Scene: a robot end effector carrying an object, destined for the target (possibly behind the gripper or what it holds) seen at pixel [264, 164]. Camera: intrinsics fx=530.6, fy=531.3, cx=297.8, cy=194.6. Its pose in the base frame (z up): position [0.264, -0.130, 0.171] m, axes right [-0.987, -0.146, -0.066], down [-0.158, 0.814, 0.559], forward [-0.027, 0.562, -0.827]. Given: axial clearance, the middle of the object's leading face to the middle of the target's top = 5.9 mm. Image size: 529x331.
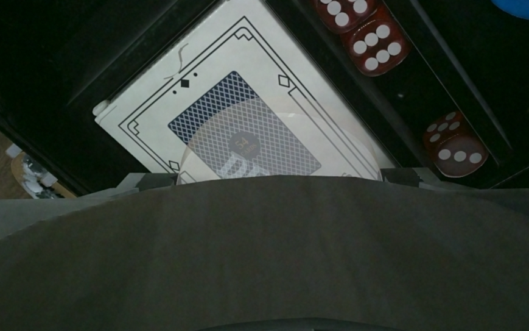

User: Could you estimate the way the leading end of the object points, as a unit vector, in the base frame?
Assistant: [0.12, -0.08, -0.99]

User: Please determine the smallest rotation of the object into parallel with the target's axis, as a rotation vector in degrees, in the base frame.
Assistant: [5, 7, 0]

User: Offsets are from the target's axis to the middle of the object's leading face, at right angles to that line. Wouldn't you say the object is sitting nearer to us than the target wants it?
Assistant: No

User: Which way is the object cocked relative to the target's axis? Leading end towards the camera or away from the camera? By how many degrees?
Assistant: 4° towards

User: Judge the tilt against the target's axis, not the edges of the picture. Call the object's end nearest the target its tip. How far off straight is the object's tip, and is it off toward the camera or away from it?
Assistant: 4°, toward the camera

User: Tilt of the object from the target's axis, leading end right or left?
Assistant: Left

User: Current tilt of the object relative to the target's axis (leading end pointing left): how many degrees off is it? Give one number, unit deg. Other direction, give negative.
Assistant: 7

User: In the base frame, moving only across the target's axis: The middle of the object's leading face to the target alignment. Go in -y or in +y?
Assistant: -y

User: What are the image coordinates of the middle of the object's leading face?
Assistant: (280, 182)

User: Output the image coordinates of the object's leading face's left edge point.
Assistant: (180, 169)

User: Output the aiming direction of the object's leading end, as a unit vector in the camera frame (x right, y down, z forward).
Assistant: [-0.04, -0.64, 0.77]

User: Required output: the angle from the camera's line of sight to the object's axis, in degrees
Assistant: 38

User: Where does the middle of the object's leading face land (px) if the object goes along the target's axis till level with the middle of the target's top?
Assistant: (281, 172)

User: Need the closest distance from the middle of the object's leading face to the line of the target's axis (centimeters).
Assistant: 0.60
